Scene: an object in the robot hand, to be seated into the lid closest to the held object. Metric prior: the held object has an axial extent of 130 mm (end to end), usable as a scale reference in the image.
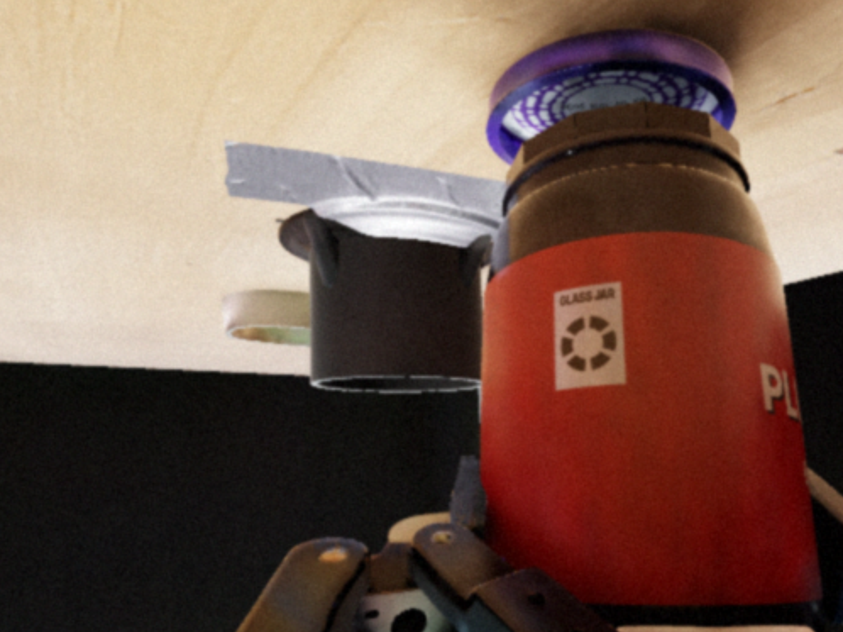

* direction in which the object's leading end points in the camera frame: [0.00, -0.96, 0.27]
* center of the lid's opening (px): [607, 132]
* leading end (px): [619, 174]

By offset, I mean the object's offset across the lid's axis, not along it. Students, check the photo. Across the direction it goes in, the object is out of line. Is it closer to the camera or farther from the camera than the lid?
Closer

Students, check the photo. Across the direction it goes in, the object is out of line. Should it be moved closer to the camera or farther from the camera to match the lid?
Farther

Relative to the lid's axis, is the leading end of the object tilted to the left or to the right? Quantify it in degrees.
left, 1°
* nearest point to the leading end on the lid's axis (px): [608, 183]
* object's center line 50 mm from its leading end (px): [629, 356]
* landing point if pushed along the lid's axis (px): [617, 122]

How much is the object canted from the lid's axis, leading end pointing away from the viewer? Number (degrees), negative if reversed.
9

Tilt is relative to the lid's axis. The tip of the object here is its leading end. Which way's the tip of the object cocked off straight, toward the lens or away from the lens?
Away
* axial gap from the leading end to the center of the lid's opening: 14.4 mm
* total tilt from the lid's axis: 9°
